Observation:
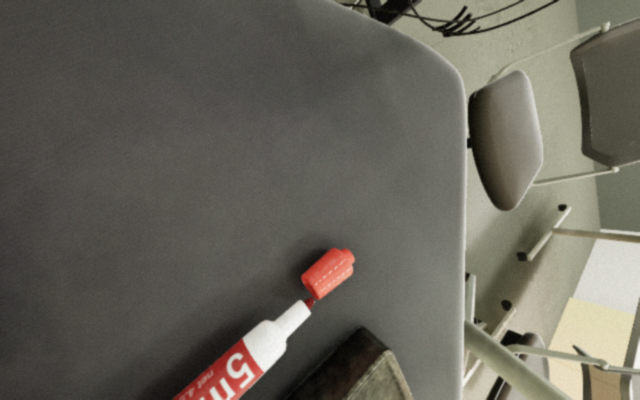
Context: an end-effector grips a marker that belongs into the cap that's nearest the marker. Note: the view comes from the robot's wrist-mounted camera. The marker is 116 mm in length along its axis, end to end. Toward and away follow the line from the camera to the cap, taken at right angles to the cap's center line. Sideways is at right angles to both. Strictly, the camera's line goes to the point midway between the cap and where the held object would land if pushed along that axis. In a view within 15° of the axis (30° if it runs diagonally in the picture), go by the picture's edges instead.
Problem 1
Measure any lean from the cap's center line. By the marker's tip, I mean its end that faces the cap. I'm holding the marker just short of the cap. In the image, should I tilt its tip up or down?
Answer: Down
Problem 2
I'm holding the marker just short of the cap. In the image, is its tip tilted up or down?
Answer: Up
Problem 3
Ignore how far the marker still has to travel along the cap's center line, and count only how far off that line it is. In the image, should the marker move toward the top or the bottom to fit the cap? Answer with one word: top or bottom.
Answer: top
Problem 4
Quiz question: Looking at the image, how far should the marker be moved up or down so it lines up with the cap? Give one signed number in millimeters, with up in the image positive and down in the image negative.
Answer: +5 mm
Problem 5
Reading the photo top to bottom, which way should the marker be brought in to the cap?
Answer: Toward the top
